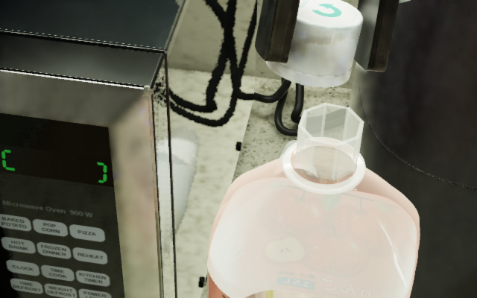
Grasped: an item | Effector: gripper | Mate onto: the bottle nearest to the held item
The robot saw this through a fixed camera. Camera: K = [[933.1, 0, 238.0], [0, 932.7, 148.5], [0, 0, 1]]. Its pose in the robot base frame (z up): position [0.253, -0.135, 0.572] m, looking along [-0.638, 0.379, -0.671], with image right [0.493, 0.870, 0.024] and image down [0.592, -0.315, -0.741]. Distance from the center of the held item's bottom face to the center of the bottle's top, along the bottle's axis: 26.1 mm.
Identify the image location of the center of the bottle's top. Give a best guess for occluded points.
[331, 123]
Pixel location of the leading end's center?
[307, 67]
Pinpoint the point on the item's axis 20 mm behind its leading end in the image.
[319, 16]
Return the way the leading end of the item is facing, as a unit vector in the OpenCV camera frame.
[-0.17, 0.84, 0.52]
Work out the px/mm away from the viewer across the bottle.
1.7
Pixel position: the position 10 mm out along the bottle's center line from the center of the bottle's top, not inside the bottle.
[334, 103]
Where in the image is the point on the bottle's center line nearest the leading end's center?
[338, 68]
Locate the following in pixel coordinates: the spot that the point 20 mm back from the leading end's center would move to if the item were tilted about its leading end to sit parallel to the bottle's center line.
[311, 21]
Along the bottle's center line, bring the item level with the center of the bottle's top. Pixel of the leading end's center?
[302, 122]
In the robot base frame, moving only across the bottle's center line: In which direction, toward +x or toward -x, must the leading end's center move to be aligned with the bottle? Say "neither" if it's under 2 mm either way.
+x
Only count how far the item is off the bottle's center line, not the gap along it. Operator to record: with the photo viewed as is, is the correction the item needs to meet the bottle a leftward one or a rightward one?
Rightward
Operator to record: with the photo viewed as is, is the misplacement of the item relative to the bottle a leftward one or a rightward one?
Leftward
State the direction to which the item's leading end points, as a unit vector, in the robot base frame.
[0.08, -0.22, -0.97]
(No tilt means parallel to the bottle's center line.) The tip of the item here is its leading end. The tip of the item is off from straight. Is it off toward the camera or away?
toward
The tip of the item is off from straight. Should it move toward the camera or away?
away
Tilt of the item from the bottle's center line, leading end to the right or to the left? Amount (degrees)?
Left, 7 degrees
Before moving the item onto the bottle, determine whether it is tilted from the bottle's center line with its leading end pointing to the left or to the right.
Left
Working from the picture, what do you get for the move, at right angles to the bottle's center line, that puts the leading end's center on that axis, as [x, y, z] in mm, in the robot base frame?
[5.8, 9.3, 0.0]
